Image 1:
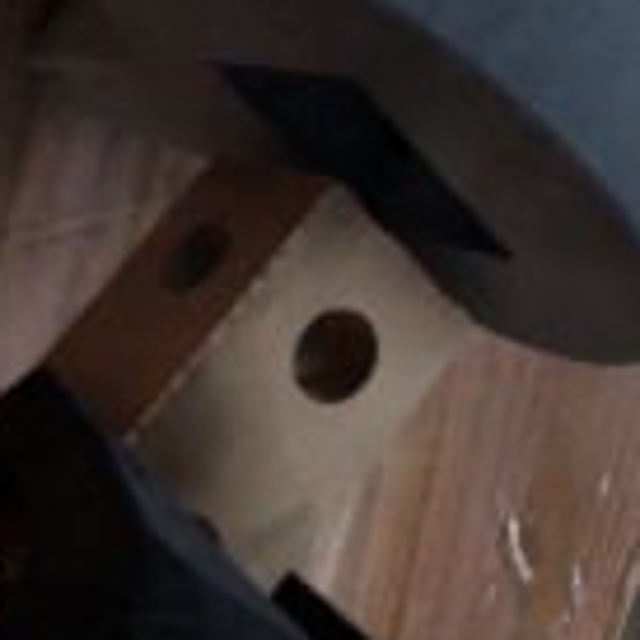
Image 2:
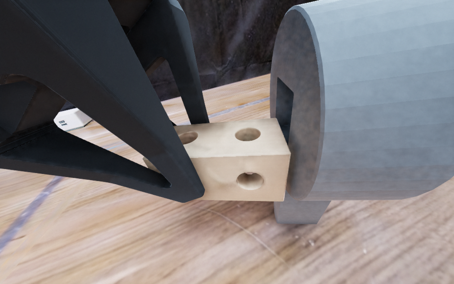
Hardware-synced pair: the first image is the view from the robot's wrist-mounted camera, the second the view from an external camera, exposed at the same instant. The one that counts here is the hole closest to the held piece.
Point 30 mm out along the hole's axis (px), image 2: [225, 120]
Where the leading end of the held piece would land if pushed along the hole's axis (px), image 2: [286, 157]

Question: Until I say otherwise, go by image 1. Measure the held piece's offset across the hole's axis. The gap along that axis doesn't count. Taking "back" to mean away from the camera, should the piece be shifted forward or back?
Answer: forward

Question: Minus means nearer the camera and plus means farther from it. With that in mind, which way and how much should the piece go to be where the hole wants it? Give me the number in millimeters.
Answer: -22 mm

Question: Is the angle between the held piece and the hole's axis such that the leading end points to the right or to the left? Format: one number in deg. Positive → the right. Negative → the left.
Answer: 0
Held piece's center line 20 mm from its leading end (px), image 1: [247, 356]
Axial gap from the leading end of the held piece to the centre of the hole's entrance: 0.003 m
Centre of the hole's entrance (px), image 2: [281, 114]
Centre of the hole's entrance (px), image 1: [355, 158]

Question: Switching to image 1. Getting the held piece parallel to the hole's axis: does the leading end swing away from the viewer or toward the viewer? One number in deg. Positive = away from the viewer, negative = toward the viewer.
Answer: -1
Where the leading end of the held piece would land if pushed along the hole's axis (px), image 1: [356, 218]
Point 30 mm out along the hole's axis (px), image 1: [190, 366]
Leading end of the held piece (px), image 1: [343, 236]
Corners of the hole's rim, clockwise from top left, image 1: [203, 59], [353, 78], [518, 263], [356, 218]

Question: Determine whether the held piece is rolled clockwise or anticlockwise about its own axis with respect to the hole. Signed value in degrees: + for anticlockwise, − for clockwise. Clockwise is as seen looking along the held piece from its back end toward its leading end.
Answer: 1
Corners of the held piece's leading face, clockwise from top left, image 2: [276, 117], [291, 153], [284, 202], [274, 160]
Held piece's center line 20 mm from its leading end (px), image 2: [240, 158]
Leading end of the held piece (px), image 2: [280, 157]

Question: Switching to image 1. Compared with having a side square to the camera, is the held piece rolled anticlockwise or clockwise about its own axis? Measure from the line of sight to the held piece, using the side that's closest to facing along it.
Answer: Clockwise
